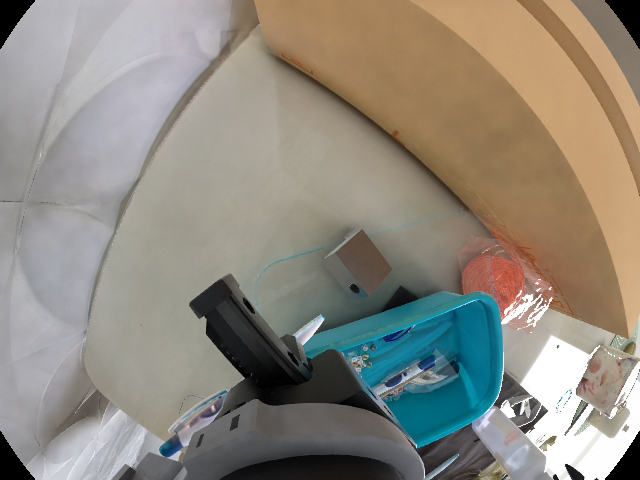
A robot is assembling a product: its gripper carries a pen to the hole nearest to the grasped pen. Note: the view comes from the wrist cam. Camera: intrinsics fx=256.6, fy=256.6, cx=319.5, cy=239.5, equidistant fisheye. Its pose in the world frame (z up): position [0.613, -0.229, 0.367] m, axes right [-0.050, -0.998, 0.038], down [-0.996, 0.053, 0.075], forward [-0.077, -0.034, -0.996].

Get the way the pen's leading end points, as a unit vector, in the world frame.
[0.47, -0.72, -0.51]
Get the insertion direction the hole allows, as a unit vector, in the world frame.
[0.45, -0.71, -0.53]
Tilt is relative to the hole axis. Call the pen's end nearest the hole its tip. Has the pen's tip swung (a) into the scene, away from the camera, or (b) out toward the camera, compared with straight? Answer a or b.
b
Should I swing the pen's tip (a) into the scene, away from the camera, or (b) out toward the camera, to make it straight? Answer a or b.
a
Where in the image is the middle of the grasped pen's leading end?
(323, 316)
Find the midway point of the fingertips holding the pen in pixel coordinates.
(286, 348)
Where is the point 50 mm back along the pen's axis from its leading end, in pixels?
(267, 368)
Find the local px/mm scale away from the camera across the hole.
0.7
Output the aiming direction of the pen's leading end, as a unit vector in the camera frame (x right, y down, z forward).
[0.68, -0.54, 0.50]
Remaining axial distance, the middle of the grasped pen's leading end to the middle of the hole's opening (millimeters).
33.5 mm
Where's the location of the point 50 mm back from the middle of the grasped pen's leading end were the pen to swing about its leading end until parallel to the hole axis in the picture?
(267, 368)
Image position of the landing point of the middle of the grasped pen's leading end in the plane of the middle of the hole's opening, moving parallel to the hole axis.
(354, 285)
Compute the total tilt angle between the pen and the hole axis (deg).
2°
